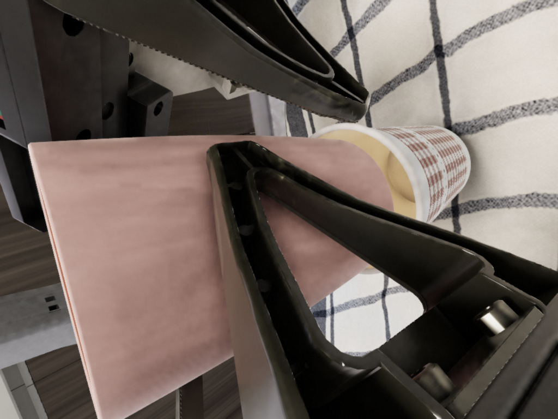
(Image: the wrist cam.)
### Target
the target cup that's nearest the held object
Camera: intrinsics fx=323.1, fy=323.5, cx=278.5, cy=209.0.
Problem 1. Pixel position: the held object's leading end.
[339, 205]
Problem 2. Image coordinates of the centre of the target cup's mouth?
[344, 203]
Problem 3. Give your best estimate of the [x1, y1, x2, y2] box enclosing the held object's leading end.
[296, 139, 396, 267]
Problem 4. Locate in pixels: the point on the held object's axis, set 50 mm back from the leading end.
[245, 232]
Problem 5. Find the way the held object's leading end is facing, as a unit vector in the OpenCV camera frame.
[0.79, -0.20, 0.59]
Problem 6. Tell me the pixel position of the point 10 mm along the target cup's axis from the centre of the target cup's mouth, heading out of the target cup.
[331, 208]
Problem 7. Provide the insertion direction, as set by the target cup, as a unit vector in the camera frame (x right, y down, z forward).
[0.72, -0.28, 0.64]
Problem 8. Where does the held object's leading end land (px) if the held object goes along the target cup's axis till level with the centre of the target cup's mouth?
[348, 200]
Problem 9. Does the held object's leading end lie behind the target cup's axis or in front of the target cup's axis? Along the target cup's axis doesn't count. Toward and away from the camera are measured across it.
In front
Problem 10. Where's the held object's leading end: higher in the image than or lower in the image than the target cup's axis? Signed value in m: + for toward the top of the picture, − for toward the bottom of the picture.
+0.0001
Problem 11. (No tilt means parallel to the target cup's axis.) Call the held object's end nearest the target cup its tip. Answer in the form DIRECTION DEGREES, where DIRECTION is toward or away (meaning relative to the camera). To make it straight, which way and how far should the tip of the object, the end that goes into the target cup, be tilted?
away 3
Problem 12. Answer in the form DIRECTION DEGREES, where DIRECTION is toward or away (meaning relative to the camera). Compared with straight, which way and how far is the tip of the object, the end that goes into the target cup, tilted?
toward 3
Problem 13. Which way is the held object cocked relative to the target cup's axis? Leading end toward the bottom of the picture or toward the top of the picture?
Down
